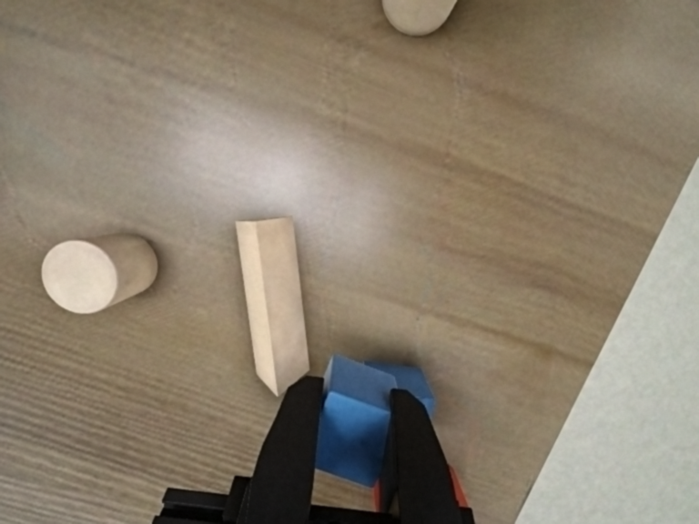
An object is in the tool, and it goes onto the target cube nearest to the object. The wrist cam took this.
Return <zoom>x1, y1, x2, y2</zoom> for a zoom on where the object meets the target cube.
<zoom>230, 254, 500, 524</zoom>
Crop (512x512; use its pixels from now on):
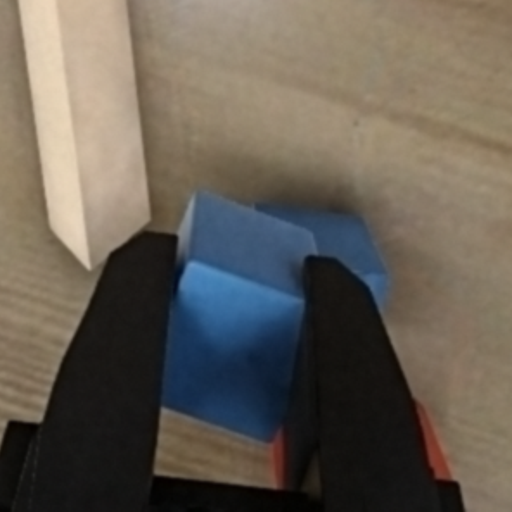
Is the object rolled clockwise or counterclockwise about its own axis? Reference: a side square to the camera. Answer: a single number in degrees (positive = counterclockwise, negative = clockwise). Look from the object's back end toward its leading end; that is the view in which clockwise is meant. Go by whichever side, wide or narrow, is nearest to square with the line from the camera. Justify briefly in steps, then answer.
Across its leading end, its midline runs from [172, 244] to [288, 287]
Square to the camera, that would run from [167, 267] to [292, 265]
So it's rolled about 23° clockwise
Answer: -23
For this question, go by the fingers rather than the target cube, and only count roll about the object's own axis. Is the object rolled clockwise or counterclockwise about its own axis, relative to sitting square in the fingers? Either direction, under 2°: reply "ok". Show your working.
Across its leading end, its midline runs from [172, 244] to [288, 287]
Square in the fingers, that would run from [168, 258] to [292, 273]
So it's rolled about 14° clockwise
Answer: Clockwise
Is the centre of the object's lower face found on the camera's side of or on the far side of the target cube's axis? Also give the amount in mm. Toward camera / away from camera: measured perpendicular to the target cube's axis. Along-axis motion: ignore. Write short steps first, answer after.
Leading end at [230, 266], target cube at [313, 328]
Gap along the axis ≈ 0.8 mm
Pushed straight on, it lands at [230, 264]
Its miss has a component of 74.6 px towards the camera
Scale that way ≈ 4.15 px/mm
Offset = 74.6 / 4.15 = 18.0 mm
Answer: Camera's side, 18.0 mm
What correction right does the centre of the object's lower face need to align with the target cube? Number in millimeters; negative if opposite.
+16.3
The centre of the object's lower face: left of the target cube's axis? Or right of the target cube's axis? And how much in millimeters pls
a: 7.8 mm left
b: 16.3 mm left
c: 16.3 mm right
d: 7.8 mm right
b
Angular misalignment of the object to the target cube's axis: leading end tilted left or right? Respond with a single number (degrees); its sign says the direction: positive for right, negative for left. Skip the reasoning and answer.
0
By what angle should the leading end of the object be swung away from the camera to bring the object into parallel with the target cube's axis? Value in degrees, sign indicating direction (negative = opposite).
0
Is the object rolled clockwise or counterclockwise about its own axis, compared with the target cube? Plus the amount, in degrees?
Clockwise, 13°
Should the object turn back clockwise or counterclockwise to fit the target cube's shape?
counterclockwise
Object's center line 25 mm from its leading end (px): [231, 338]
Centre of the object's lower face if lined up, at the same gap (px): [314, 330]
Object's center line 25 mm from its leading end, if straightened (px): [232, 339]
